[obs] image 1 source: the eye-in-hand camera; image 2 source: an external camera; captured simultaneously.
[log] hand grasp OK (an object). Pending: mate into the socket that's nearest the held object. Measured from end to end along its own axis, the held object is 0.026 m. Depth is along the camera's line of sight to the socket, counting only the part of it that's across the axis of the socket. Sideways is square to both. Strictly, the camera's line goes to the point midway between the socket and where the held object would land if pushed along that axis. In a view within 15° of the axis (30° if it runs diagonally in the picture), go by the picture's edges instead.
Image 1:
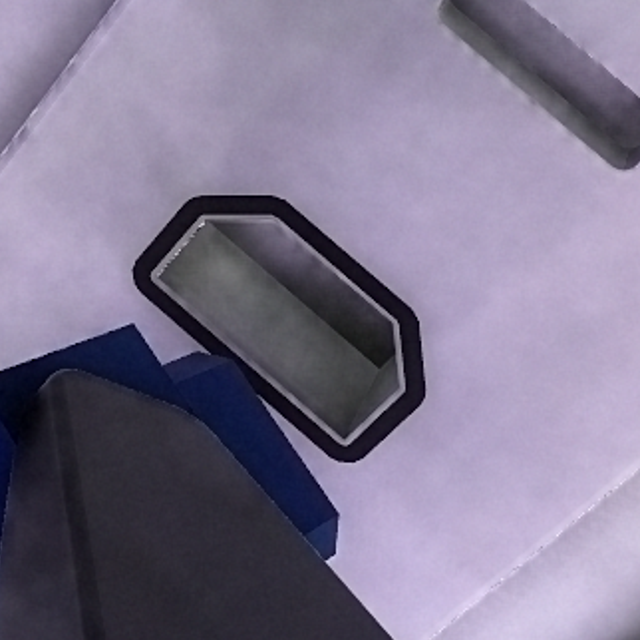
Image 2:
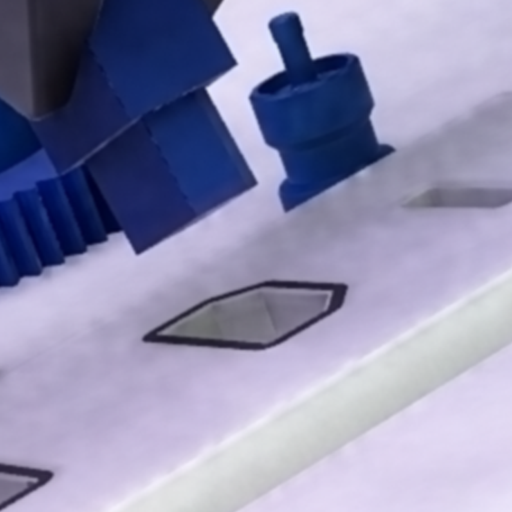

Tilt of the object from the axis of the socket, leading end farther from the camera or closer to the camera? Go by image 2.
Closer
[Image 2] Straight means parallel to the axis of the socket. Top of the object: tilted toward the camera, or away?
Away
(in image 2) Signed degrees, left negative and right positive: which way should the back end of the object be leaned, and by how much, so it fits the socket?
+9°
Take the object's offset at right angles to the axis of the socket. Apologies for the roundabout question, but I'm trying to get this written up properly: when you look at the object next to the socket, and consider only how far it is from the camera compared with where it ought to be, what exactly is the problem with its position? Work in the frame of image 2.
It's too close to the camera
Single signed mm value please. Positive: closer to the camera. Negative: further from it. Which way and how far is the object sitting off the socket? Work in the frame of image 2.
5.4
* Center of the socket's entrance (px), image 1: [289, 316]
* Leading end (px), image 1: [246, 464]
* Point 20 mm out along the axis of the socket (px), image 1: [203, 449]
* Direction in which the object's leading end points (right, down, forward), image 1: [0.60, -0.15, 0.79]
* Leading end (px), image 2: [200, 218]
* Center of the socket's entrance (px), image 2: [254, 313]
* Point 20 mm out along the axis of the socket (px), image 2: [183, 121]
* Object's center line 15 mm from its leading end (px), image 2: [121, 76]
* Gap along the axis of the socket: 12.0 mm
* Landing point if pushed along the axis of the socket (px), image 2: [243, 334]
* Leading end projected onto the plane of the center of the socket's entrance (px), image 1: [294, 384]
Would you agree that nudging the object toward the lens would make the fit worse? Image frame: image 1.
No
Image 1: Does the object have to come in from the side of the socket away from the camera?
Yes
